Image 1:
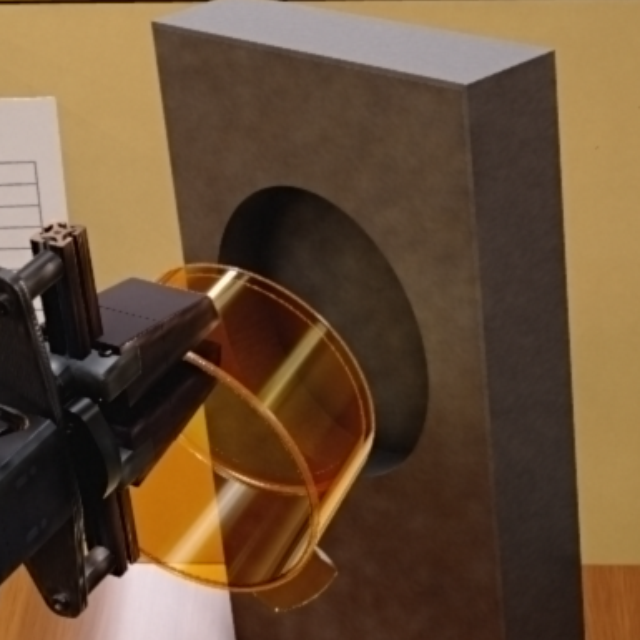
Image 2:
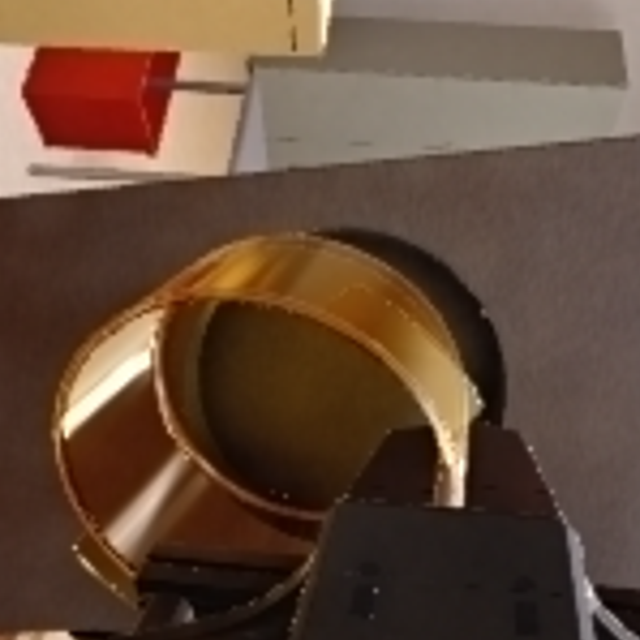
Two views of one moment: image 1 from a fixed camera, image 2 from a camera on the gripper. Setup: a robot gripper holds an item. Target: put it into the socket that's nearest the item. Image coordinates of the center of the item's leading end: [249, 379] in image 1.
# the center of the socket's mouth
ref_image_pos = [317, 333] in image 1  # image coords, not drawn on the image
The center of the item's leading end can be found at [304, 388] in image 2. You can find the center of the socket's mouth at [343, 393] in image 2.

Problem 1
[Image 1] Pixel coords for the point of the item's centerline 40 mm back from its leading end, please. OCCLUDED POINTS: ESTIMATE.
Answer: [175, 468]
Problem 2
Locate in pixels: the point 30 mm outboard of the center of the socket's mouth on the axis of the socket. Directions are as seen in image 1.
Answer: [235, 371]
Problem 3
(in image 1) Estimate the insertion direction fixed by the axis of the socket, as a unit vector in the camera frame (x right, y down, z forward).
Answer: [0.77, -0.35, 0.53]
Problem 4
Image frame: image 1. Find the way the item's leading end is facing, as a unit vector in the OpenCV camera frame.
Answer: [0.51, -0.57, 0.64]
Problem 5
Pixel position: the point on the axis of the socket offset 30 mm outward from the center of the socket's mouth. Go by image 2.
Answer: [335, 418]
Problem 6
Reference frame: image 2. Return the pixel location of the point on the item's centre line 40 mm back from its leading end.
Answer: [251, 487]
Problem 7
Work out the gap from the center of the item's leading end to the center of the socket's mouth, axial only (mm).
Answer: 21 mm
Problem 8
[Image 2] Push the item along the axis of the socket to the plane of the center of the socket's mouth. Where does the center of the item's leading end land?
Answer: [312, 373]
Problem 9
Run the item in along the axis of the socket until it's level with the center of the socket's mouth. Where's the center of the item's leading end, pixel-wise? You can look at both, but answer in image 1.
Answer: [306, 352]
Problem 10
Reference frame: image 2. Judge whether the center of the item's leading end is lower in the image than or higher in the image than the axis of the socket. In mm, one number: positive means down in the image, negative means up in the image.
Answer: -5
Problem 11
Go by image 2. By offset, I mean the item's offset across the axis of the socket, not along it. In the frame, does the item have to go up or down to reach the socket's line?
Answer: It has to go down in the frame.
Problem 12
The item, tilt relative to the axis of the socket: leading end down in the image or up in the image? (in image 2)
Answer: up
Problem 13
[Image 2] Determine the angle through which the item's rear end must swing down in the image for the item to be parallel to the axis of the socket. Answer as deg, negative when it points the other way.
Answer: -19
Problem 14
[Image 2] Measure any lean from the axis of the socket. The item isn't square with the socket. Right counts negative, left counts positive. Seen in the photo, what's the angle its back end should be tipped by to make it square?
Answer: -10°
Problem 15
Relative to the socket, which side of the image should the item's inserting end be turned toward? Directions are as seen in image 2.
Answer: Left
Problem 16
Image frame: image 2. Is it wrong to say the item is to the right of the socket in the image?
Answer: Yes
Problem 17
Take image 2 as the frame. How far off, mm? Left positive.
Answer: 8 mm
